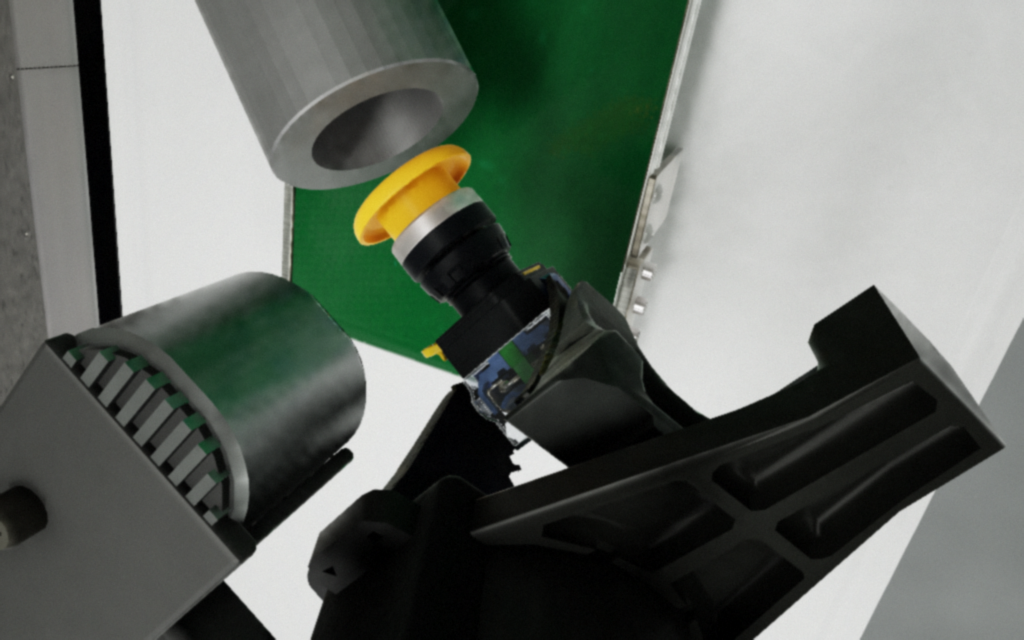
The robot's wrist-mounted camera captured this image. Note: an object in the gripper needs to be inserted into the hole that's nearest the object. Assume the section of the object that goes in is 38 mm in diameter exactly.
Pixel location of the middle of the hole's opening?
(379, 131)
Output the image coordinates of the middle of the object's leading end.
(403, 184)
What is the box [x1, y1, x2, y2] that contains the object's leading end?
[350, 140, 455, 226]
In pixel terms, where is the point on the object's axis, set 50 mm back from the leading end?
(518, 328)
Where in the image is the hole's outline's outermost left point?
(314, 161)
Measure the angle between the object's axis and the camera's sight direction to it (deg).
73°
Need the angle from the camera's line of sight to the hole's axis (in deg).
65°
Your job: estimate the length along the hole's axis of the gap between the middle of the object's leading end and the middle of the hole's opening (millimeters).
16.7 mm
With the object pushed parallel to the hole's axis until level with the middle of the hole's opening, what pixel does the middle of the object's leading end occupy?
(378, 132)
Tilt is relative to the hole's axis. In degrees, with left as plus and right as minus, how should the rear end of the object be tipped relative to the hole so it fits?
+13°
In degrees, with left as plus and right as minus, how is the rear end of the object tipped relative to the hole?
-13°
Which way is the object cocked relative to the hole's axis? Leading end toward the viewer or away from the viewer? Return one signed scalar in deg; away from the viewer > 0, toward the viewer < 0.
-3
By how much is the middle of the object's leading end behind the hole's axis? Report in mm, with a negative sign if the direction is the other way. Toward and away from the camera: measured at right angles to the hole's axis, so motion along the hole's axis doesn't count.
+0.1
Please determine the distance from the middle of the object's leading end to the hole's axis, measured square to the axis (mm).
0.2 mm
